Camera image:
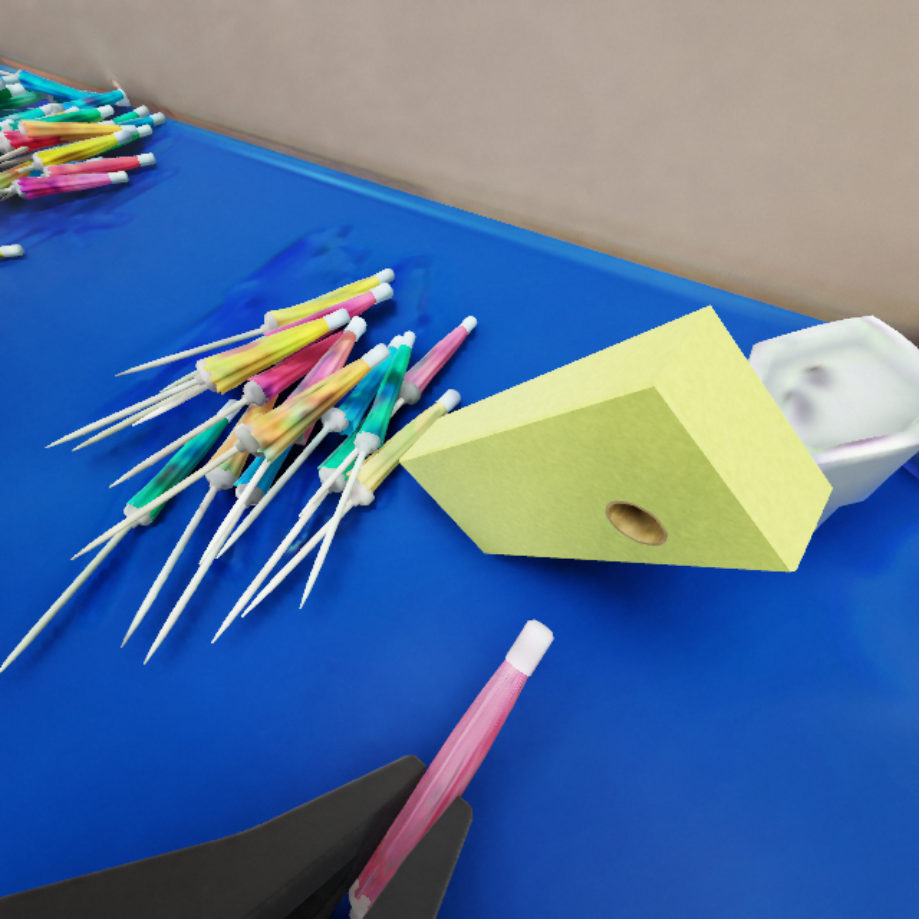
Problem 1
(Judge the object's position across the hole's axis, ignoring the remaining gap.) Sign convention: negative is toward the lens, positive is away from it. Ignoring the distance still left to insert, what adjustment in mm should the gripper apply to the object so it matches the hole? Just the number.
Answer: -3.9

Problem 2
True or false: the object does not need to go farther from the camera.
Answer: True

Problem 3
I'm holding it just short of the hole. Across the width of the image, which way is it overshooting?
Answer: To the left.

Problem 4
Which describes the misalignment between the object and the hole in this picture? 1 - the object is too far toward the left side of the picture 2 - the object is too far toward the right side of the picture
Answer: 1

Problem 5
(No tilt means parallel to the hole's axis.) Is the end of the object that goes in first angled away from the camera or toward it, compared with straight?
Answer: toward

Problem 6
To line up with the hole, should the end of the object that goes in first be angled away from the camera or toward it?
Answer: away

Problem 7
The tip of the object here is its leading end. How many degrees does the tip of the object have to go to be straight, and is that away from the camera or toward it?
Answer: 20°, away from the camera
